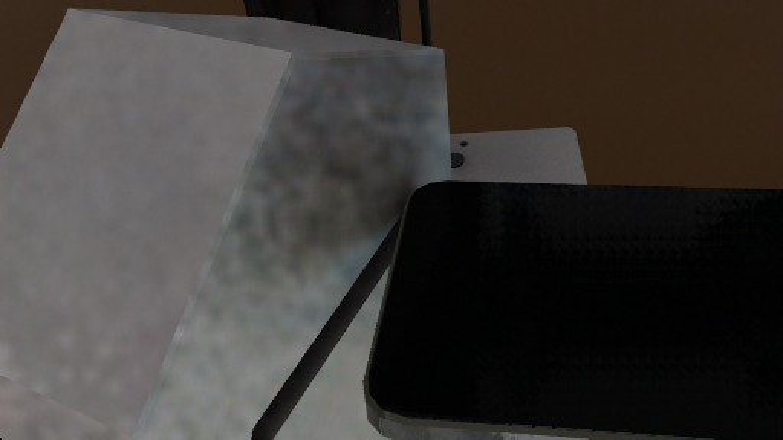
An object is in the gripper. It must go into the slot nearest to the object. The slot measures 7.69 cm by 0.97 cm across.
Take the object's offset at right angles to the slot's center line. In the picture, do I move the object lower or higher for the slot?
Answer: Move it lower in the picture.
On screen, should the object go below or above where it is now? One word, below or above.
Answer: below
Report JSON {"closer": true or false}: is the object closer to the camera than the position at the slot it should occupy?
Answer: {"closer": true}
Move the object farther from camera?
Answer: Yes
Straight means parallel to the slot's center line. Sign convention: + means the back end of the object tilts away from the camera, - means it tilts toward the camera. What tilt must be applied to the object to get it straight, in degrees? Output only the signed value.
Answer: -12
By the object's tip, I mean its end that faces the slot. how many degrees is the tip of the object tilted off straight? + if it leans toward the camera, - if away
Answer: +12°
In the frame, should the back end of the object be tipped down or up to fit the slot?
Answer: down
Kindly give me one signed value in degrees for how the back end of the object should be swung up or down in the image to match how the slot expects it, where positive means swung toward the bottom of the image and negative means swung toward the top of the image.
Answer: +15°
